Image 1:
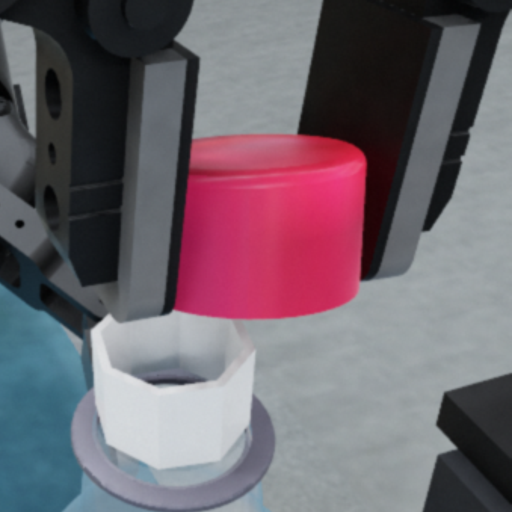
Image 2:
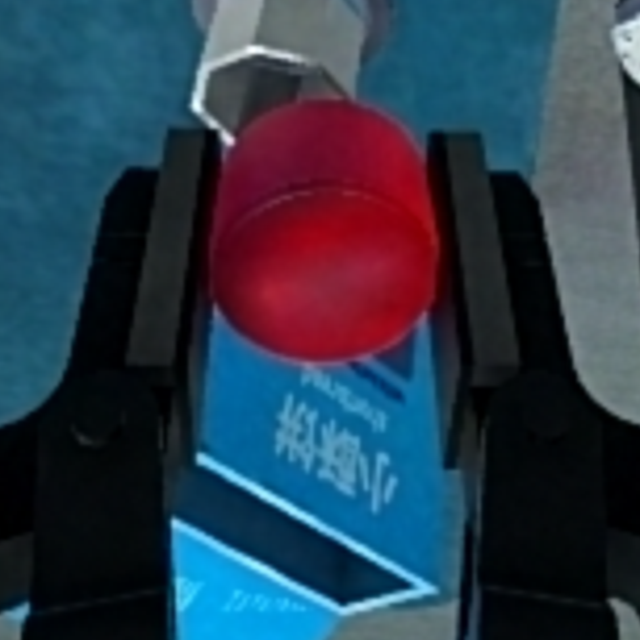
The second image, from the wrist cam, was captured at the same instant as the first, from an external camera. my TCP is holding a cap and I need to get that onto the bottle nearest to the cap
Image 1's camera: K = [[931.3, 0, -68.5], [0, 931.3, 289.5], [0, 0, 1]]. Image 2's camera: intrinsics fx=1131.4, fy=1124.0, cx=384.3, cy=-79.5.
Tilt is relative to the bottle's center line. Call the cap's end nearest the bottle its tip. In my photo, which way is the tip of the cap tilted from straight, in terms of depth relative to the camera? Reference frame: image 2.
Away from the camera
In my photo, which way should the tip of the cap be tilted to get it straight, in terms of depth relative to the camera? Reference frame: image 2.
Toward the camera
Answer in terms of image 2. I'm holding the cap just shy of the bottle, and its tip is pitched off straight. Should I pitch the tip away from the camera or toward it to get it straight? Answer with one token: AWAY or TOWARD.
TOWARD
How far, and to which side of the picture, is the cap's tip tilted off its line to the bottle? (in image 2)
5° to the left
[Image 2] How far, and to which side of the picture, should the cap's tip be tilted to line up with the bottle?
5° to the right
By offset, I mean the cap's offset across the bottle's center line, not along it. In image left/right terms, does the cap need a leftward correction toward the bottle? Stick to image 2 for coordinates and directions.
Yes
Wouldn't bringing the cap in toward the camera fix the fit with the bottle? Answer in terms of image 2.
Yes
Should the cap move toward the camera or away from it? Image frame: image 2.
toward
